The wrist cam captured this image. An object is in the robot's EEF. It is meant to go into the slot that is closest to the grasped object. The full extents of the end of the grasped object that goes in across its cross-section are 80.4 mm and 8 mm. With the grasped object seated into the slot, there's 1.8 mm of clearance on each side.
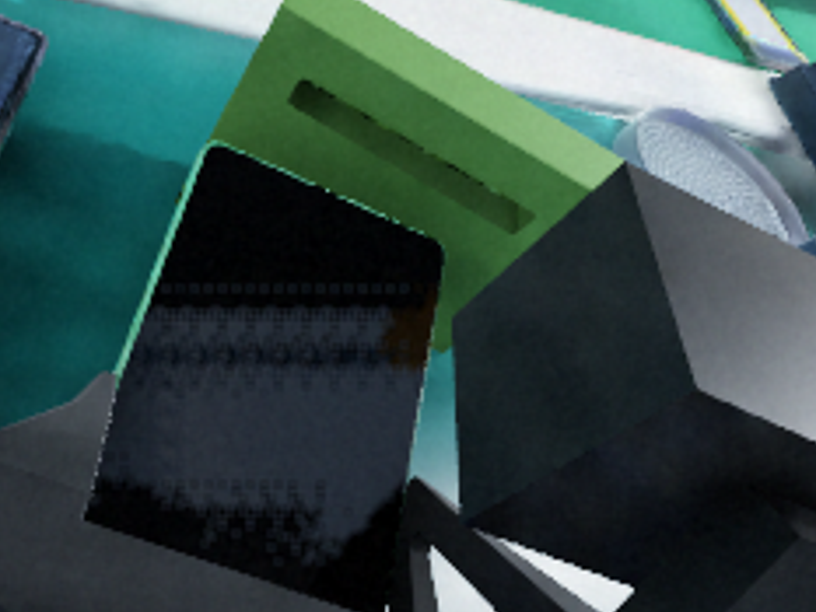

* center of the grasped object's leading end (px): (327, 194)
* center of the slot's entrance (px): (411, 158)
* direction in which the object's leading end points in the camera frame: [0.27, -0.85, 0.46]
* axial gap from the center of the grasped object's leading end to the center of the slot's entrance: 21 mm
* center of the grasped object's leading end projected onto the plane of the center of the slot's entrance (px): (344, 150)
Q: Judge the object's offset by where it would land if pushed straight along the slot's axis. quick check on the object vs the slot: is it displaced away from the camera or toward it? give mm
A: away from the camera, 5 mm
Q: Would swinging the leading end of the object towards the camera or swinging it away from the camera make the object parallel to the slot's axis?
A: away
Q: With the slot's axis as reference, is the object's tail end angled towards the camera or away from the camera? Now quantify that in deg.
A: away, 14 degrees
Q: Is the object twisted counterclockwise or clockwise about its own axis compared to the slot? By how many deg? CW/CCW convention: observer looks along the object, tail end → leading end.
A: clockwise, 1 degree
